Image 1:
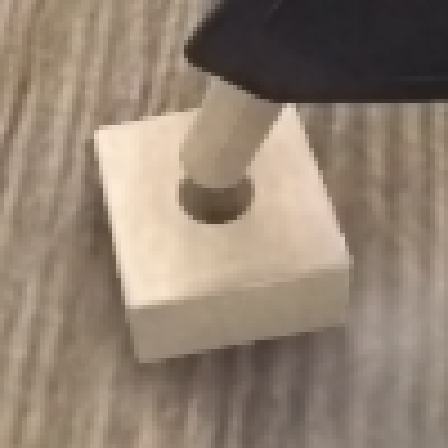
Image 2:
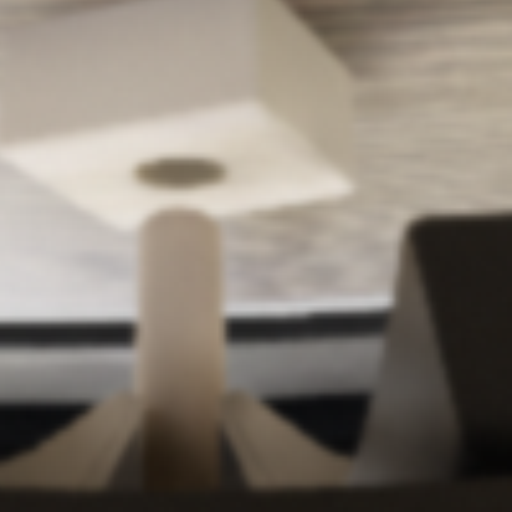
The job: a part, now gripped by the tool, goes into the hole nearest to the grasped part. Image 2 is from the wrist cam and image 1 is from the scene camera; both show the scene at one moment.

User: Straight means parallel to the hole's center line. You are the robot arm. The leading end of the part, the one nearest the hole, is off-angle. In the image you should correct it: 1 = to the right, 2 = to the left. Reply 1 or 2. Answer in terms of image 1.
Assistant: 1

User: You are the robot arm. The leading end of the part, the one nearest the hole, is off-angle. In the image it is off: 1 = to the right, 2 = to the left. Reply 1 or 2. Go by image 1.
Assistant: 2
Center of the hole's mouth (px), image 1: (215, 191)
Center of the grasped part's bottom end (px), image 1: (211, 162)
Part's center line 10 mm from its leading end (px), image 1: (236, 117)
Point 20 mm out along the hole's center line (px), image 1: (210, 90)
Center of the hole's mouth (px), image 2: (181, 176)
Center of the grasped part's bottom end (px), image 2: (180, 230)
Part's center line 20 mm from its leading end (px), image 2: (179, 384)
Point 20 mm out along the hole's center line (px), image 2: (181, 353)
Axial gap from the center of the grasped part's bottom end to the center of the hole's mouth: 6 mm
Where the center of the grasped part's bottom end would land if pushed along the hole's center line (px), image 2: (180, 177)
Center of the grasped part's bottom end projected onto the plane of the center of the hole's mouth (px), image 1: (212, 190)

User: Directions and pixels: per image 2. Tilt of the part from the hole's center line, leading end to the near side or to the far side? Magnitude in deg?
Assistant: 20° to the far side

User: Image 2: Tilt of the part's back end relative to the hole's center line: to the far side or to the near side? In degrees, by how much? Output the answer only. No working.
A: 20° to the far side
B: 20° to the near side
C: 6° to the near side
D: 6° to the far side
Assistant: B
